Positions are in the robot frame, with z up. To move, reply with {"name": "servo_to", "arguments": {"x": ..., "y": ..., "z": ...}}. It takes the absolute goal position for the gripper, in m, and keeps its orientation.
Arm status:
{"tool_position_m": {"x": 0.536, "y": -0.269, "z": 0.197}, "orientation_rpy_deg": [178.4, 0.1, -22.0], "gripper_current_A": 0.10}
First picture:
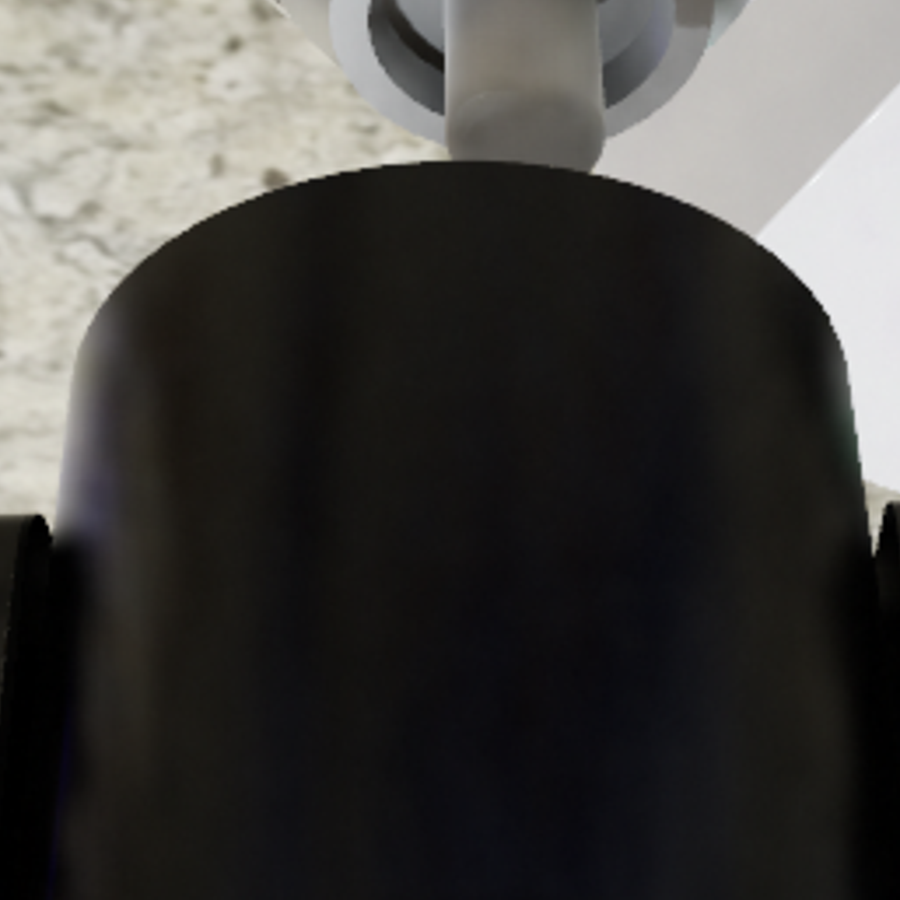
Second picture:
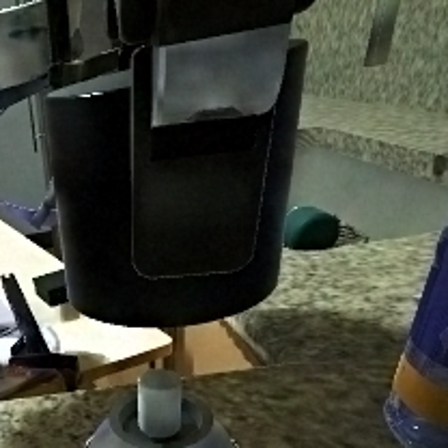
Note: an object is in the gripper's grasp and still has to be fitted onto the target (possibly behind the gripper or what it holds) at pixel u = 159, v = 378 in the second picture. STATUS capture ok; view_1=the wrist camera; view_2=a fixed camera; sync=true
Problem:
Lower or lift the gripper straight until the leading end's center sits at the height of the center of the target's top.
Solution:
{"name": "servo_to", "arguments": {"x": 0.536, "y": -0.269, "z": 0.170}}
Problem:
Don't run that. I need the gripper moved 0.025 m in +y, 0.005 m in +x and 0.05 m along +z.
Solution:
{"name": "servo_to", "arguments": {"x": 0.541, "y": -0.244, "z": 0.247}}
